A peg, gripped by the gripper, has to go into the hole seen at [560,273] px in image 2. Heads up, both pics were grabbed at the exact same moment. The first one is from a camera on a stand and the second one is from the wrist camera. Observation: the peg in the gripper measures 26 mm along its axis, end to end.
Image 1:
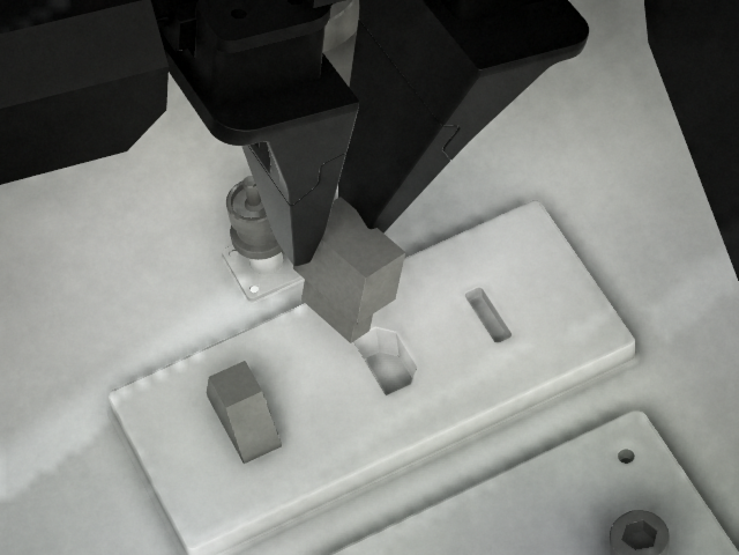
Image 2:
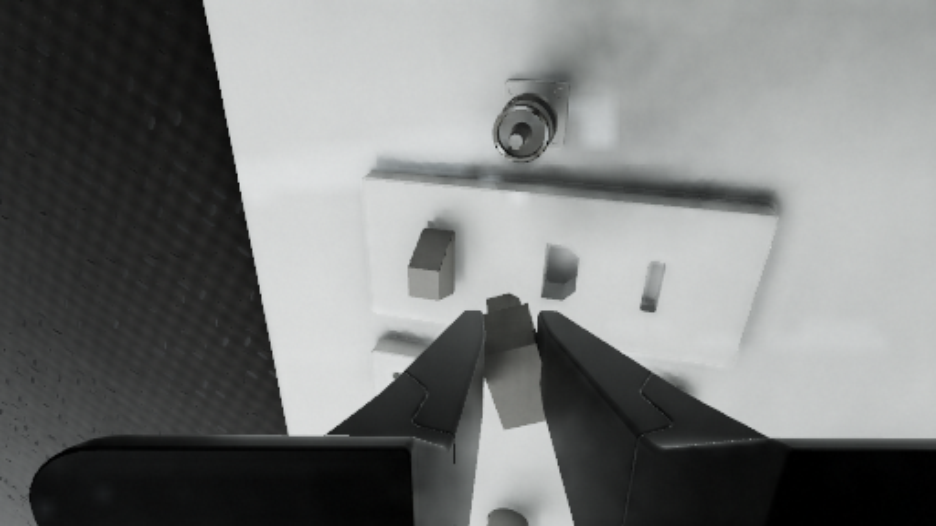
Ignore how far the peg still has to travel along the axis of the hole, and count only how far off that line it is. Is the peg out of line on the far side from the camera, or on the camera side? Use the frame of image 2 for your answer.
On the far side from the camera, 2.7 mm.
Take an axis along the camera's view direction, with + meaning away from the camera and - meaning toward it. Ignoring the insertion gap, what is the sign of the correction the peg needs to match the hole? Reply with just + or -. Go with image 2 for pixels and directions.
-
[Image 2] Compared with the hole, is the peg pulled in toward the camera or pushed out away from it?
Pushed out
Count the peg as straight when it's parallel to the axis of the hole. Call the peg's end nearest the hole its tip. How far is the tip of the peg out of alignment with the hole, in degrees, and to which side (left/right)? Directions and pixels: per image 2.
13.9 degrees, left
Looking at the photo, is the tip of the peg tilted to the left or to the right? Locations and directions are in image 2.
To the left.
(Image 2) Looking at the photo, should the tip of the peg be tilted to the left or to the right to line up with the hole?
To the right.
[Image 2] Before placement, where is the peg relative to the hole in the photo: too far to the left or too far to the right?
It's too far to the left.
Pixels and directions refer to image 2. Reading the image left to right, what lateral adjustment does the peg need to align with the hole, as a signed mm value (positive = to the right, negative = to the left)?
+10.4 mm
